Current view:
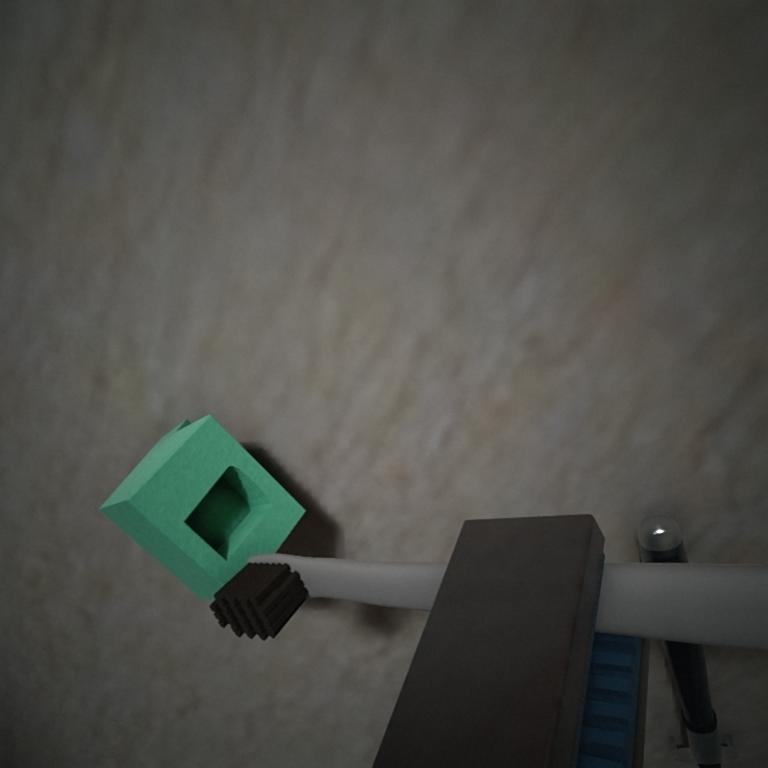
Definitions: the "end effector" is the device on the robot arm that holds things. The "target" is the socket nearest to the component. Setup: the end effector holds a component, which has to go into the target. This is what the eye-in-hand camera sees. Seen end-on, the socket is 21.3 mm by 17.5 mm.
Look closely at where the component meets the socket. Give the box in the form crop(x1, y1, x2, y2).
crop(40, 348, 460, 768)
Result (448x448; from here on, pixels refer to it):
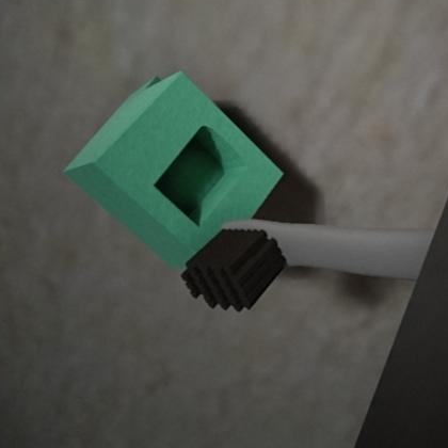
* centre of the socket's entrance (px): (203, 173)
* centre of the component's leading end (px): (207, 260)
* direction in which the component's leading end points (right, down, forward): [-0.78, 0.17, 0.60]
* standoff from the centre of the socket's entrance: 10.4 mm
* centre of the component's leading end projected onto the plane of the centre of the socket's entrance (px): (189, 260)
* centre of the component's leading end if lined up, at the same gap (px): (220, 170)
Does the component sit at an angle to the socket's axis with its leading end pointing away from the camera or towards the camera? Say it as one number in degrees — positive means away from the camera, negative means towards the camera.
-14
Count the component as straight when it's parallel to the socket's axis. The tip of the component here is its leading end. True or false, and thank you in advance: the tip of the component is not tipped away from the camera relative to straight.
True
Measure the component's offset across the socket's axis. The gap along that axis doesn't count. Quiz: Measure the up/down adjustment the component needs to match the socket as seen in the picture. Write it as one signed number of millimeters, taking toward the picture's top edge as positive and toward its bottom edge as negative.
+20.8 mm
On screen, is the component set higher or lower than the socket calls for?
lower
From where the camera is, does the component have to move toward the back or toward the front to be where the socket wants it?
back
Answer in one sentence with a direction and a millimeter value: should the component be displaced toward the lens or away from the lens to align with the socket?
It should be displaced 3.7 mm away from the lens.
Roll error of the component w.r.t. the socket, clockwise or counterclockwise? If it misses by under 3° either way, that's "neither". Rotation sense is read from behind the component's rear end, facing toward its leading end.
clockwise
